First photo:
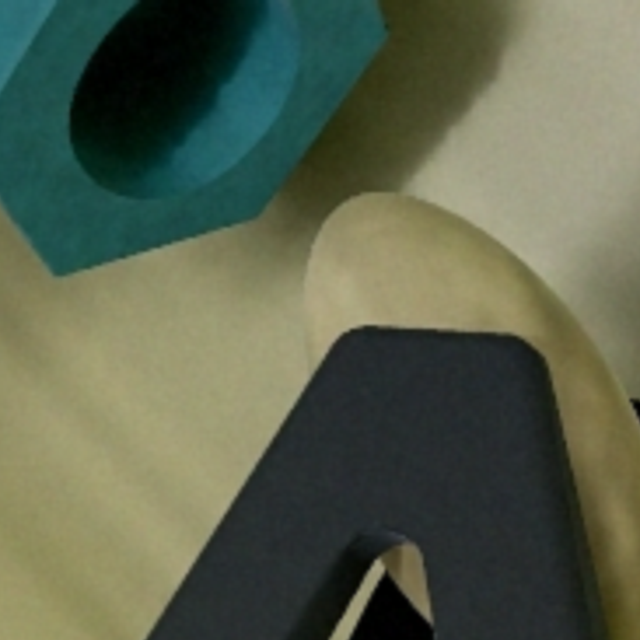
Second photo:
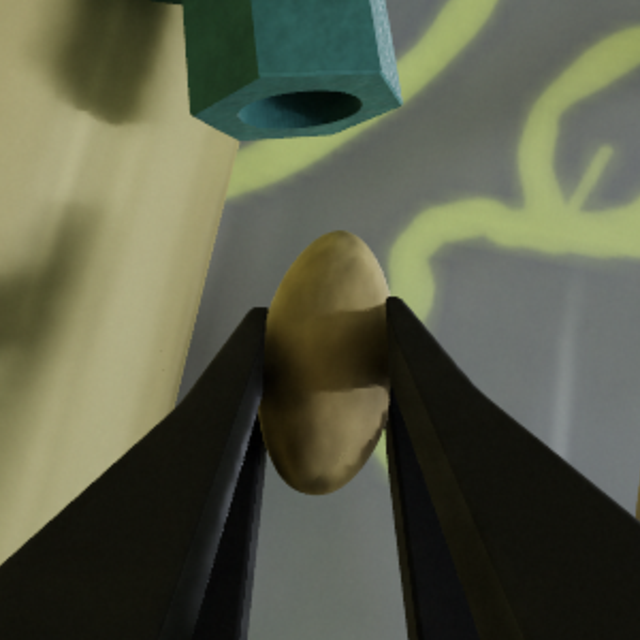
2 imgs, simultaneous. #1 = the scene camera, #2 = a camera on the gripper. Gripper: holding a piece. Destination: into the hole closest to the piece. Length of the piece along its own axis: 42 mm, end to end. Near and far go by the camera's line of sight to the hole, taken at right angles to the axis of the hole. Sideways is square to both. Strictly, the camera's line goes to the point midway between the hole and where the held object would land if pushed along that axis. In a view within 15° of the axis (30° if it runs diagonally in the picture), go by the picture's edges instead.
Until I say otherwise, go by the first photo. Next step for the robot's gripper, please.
Swing the piece's rear end 10° right and 16° closer to the camera, pivoting on its leading end. Shift the piece 4.3 mm left and 5.4 mm farther from the camera. Then guide it straight in.
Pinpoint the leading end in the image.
(349, 203)
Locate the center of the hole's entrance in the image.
(185, 90)
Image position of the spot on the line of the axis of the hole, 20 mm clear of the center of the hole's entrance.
(311, 247)
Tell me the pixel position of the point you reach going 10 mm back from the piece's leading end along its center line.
(410, 317)
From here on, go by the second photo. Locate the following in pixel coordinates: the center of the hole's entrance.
(301, 111)
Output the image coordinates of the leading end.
(343, 232)
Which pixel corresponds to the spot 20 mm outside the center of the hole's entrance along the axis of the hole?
(314, 216)
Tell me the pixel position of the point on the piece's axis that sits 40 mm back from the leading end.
(315, 478)
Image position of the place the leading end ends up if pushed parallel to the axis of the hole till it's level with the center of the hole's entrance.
(327, 115)
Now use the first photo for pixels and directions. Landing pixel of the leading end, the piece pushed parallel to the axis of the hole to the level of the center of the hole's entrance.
(198, 21)
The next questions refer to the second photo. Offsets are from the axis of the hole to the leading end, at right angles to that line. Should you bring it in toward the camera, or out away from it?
In toward the camera
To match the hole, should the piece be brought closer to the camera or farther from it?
Closer
